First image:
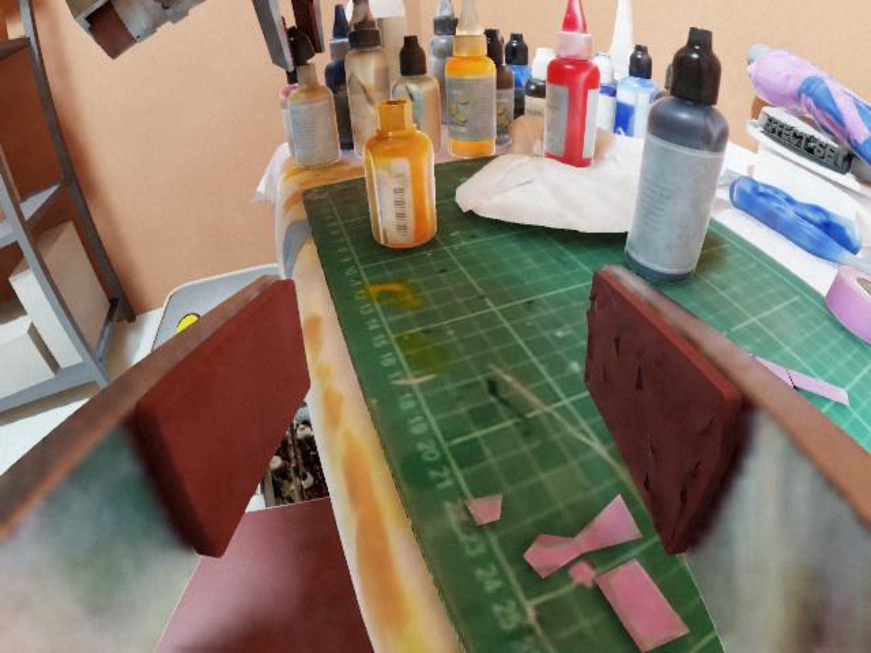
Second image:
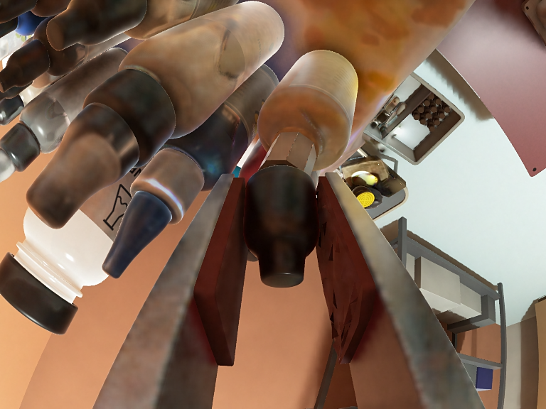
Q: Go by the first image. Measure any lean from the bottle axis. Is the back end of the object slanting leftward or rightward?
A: It slants leftward.

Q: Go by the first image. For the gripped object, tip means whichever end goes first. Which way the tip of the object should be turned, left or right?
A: It should be turned to the left.

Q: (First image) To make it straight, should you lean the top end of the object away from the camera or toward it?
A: away

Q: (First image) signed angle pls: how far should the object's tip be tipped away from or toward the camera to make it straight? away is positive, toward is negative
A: -6°

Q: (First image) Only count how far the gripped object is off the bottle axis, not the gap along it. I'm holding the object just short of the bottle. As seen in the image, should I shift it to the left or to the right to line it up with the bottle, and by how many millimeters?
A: To the right, 0.8 mm

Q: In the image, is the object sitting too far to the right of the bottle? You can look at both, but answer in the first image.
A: No

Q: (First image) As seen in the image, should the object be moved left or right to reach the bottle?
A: Right
